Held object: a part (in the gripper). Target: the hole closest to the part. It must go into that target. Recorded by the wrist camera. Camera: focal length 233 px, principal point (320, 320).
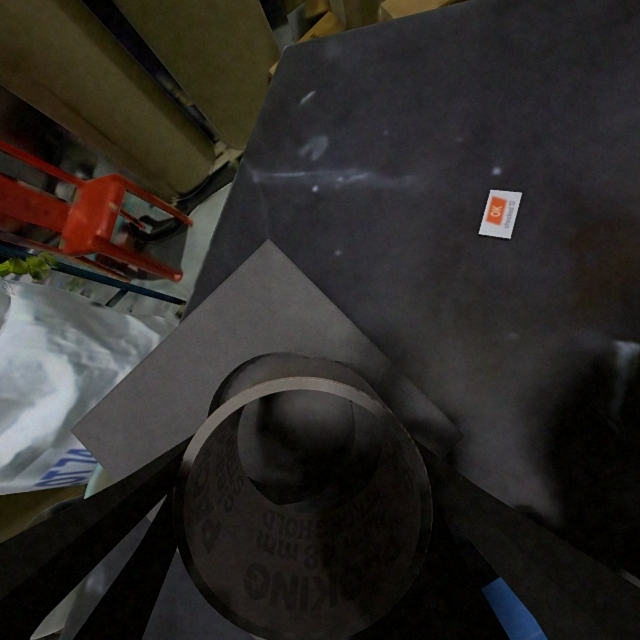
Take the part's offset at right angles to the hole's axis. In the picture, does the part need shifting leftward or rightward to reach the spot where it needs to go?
It needs shifting leftward.
